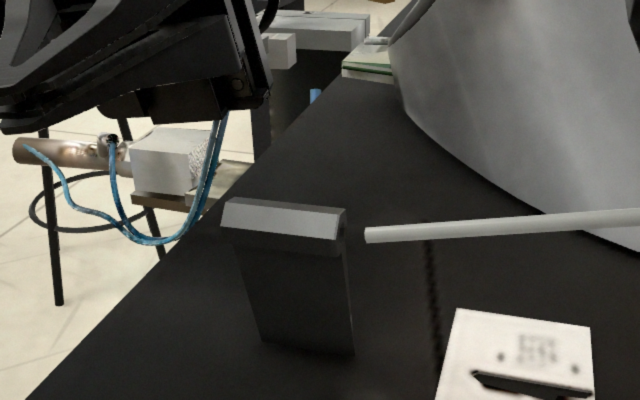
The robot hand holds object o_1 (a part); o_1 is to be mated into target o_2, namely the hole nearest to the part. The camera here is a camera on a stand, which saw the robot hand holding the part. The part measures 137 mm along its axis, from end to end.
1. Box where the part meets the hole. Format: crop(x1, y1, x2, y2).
crop(310, 170, 460, 320)
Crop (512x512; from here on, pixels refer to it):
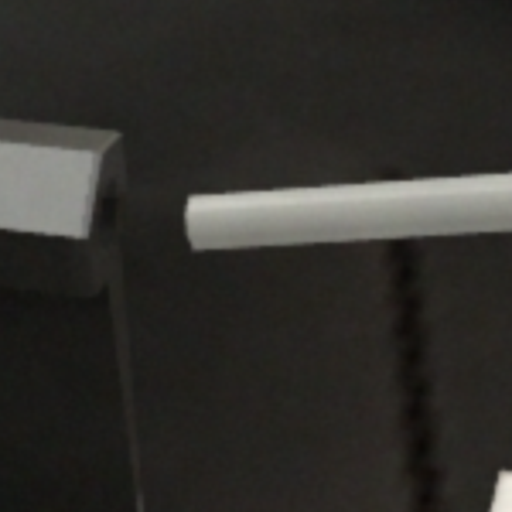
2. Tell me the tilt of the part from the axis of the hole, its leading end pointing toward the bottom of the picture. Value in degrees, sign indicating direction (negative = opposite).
10.0
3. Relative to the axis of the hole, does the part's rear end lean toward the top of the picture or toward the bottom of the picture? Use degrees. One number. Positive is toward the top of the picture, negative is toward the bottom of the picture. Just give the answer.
10.0
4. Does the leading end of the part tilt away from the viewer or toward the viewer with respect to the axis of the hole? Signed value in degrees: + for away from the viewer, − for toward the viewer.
9.4
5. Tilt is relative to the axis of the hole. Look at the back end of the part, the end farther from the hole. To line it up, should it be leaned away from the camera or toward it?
Away
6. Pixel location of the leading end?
[195, 223]
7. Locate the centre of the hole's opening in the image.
[108, 214]
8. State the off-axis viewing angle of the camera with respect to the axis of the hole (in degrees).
77.8°
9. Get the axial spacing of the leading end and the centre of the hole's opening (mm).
7.1 mm
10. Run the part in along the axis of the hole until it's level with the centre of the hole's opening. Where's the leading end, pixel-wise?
[107, 213]
